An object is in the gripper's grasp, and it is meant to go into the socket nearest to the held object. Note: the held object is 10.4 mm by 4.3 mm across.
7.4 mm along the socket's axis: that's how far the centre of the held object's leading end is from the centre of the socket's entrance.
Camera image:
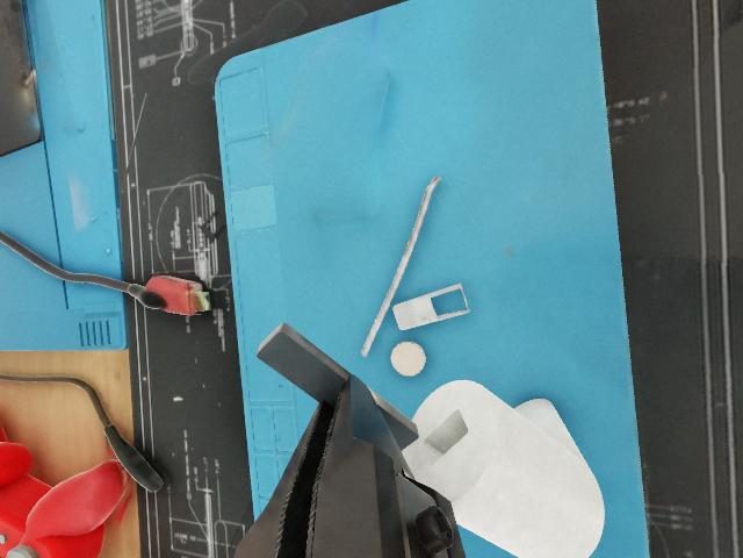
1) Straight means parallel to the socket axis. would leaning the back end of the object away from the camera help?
yes
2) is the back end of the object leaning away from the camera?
no
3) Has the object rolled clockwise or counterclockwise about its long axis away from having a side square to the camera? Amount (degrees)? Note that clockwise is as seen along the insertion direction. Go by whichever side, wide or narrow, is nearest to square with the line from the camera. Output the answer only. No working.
clockwise, 33.7°
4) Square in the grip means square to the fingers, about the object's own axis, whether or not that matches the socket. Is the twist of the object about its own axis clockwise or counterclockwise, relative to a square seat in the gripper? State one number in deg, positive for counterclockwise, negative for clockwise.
-0.7
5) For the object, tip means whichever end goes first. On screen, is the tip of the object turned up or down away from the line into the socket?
down
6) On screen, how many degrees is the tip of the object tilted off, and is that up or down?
4.2°, down
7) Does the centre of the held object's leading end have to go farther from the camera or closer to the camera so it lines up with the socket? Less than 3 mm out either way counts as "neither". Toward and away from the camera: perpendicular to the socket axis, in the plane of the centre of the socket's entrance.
closer
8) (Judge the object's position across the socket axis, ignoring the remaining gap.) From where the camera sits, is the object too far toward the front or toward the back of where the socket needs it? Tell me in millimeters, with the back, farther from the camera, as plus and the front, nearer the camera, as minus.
+5 mm
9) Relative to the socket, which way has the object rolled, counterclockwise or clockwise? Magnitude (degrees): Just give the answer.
clockwise, 3.8°
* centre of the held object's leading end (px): (406, 441)
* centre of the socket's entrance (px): (444, 436)
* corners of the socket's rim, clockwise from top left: (422, 440), (458, 407), (469, 431), (430, 466)
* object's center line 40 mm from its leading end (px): (298, 361)
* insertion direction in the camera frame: [0.76, 0.58, 0.30]
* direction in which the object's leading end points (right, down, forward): [0.69, 0.64, 0.33]
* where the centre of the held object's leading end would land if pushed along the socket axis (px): (424, 452)
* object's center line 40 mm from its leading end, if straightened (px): (289, 369)
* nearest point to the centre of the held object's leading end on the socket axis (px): (426, 424)
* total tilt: 5.4°
